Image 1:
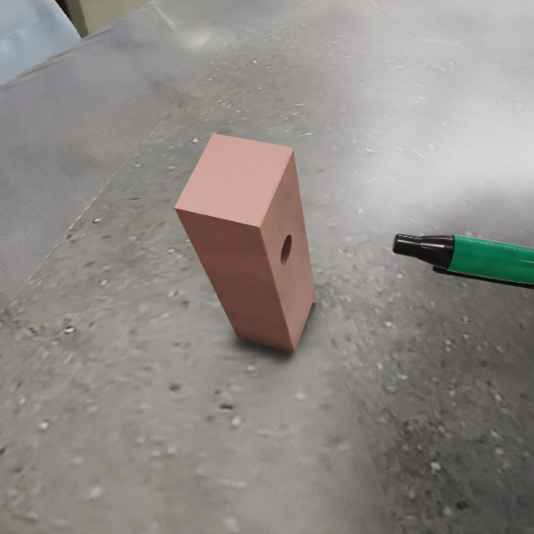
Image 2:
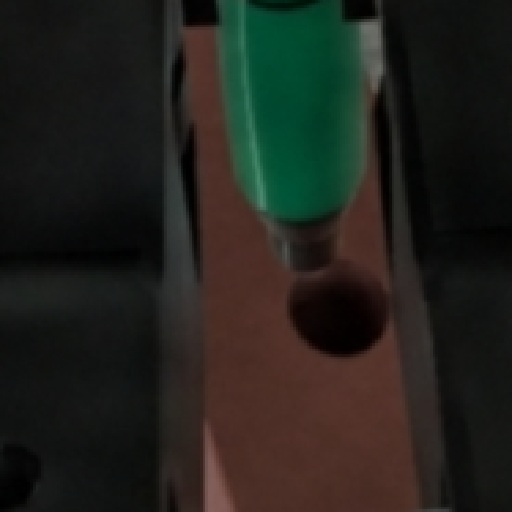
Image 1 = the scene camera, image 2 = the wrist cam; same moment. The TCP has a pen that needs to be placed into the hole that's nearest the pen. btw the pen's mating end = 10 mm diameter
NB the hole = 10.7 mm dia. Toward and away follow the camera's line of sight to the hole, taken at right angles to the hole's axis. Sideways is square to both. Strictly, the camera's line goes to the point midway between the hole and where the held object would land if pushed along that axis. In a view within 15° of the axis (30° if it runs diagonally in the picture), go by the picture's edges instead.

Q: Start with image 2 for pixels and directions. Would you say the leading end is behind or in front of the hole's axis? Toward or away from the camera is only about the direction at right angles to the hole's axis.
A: In front
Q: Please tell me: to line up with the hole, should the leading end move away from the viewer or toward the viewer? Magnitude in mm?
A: Away, 8.9 mm
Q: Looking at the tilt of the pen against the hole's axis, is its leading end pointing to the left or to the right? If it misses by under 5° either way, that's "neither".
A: Right
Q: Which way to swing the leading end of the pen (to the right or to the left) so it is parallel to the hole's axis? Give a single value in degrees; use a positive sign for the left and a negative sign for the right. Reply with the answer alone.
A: 12.2
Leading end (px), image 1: [393, 243]
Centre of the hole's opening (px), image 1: [286, 250]
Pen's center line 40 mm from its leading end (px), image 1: [521, 264]
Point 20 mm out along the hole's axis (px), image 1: [344, 263]
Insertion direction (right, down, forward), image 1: [-0.93, -0.23, 0.29]
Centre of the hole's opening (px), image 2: [339, 306]
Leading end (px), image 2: [306, 244]
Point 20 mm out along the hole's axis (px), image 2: [373, 241]
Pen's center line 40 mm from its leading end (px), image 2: [289, 35]
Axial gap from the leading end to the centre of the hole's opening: 33.4 mm
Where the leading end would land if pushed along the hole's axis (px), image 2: [254, 354]
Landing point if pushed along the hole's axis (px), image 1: [295, 221]
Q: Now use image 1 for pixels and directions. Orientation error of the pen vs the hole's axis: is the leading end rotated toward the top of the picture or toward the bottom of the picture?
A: Down
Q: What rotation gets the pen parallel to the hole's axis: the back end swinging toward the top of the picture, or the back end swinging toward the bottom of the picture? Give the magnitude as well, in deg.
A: Down, 3.2°
